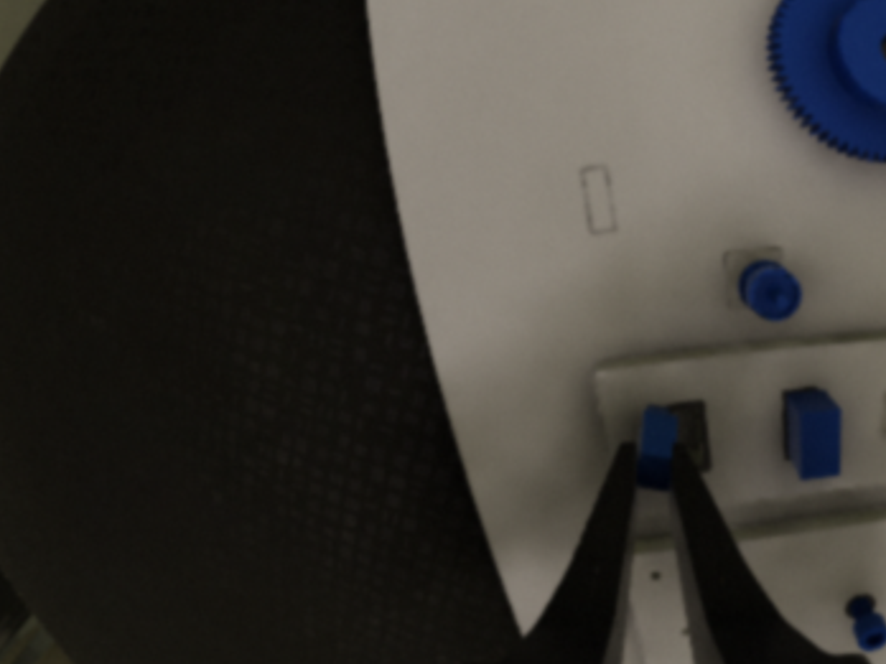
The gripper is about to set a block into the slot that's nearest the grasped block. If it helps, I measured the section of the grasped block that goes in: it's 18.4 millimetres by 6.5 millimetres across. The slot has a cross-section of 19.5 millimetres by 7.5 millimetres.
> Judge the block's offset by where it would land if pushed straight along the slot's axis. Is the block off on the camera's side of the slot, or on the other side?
the camera's side
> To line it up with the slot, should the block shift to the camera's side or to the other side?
the other side
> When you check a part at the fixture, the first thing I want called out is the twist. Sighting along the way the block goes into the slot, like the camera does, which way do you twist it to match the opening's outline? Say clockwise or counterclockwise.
counterclockwise
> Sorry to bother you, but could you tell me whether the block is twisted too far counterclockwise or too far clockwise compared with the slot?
Clockwise
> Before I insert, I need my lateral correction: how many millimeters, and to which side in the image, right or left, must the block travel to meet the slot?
10.7 mm, right
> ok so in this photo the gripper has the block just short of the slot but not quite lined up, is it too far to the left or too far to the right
too far to the left
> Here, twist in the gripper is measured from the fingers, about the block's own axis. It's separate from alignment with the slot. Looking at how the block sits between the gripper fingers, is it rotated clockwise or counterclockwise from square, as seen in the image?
Clockwise
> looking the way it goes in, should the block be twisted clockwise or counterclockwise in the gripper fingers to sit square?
counterclockwise
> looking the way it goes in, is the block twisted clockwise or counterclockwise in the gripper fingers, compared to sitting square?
clockwise
